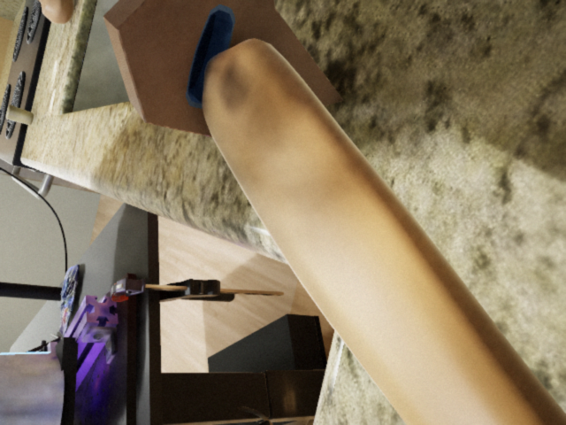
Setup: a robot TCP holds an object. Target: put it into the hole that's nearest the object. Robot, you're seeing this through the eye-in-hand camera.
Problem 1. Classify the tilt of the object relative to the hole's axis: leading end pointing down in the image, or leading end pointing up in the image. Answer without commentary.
Up
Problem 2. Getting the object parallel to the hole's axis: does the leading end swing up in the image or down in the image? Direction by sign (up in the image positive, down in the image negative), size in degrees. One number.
-4
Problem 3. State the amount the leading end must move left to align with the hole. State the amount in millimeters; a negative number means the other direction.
+2.0
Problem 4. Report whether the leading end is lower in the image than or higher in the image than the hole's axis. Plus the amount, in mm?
Lower, 4.4 mm
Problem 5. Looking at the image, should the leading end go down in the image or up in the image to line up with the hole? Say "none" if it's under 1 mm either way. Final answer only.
Up
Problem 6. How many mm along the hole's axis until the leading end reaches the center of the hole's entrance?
1.3 mm
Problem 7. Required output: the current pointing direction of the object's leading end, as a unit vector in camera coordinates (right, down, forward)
[-0.33, -0.55, 0.77]
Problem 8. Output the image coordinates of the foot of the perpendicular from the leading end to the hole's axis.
(210, 59)
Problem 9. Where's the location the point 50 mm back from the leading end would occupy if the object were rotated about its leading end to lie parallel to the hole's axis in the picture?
(279, 115)
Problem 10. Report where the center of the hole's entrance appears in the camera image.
(209, 58)
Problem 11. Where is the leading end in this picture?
(217, 71)
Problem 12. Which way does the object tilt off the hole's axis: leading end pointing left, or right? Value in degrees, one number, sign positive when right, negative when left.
+7
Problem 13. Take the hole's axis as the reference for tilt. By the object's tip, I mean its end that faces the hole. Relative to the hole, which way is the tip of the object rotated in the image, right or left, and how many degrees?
Right, 7 degrees
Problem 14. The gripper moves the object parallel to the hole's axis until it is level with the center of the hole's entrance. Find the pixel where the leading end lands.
(216, 70)
